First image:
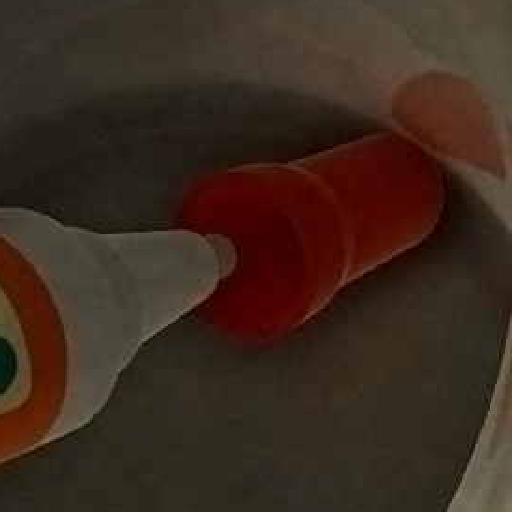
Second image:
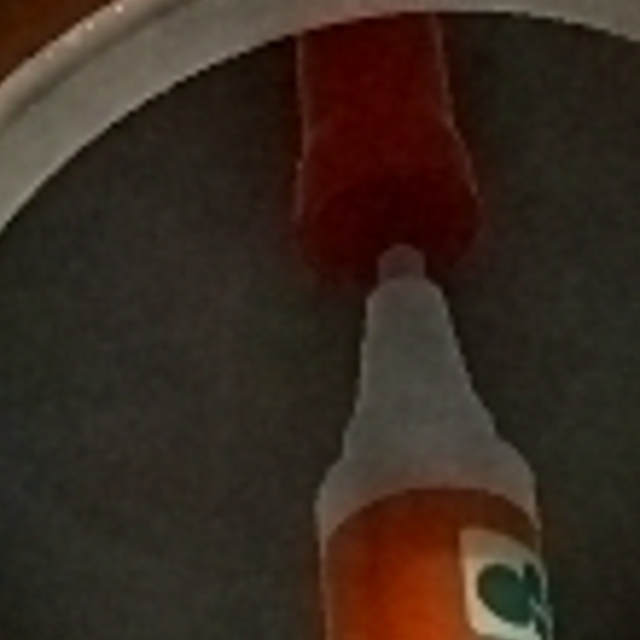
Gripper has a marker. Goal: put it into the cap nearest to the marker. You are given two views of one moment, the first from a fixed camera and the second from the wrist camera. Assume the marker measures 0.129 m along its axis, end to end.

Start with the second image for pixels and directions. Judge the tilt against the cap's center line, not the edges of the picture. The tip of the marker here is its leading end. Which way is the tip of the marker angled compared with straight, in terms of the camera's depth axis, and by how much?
Away from the camera, 4°
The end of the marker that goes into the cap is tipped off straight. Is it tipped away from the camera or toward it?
away
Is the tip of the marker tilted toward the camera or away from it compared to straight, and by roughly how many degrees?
Away from the camera, 4°
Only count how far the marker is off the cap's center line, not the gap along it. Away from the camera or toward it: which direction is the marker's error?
Toward the camera.
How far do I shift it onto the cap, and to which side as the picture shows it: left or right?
1 mm to the left
